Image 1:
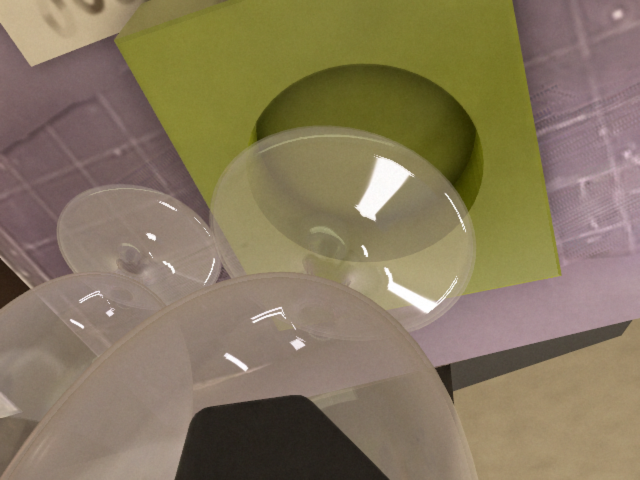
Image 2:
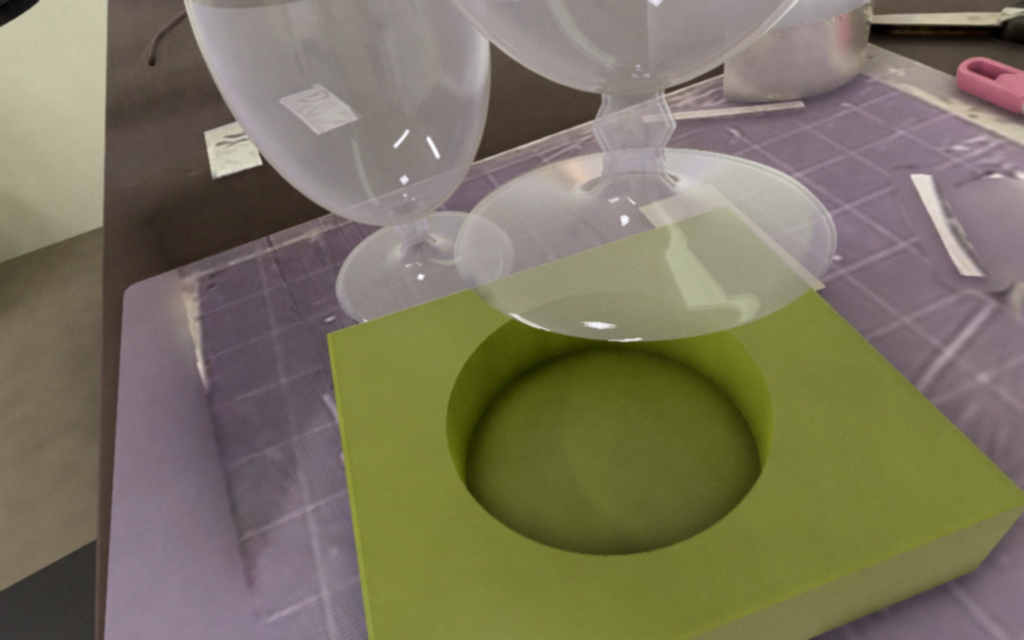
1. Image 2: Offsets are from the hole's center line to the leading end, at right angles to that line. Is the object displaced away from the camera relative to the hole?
Yes

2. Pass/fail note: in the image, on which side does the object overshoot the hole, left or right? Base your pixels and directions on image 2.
Right

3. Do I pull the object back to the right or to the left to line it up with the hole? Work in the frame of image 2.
left

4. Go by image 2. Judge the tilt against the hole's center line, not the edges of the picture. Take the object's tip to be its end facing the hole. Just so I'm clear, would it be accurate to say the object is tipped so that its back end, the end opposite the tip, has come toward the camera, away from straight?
No

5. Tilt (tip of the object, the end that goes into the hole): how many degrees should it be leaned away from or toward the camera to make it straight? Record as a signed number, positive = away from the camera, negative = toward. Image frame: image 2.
8°
